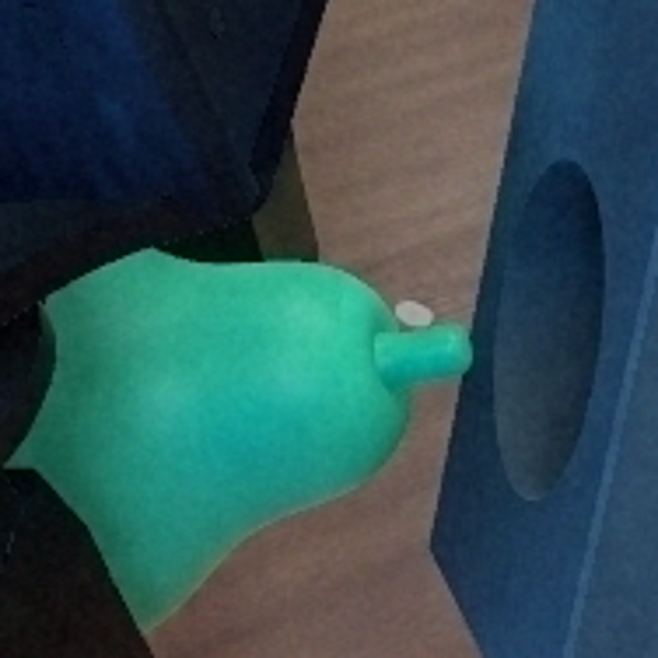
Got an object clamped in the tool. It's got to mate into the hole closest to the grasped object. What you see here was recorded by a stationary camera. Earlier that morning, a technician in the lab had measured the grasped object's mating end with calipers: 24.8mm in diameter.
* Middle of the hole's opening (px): (545, 328)
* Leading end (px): (466, 346)
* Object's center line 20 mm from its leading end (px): (250, 391)
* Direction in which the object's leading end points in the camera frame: [0.94, -0.19, -0.28]
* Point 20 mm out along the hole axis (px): (298, 301)
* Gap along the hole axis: 3 mm
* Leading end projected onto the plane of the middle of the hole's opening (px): (502, 350)
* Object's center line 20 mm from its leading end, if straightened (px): (231, 321)
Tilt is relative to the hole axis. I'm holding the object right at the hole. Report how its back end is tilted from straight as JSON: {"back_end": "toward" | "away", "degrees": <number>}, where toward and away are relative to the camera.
{"back_end": "away", "degrees": 32.9}
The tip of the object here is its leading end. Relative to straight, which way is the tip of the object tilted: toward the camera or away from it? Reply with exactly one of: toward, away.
toward
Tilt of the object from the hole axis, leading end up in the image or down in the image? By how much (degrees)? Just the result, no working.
17.2 degrees up
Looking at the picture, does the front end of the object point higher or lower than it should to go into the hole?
higher
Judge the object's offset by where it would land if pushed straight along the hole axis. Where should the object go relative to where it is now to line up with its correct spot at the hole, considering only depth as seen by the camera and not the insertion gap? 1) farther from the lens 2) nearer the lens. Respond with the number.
2
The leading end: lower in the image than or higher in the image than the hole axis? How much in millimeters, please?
2 mm lower
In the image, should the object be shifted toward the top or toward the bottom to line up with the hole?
Toward the top
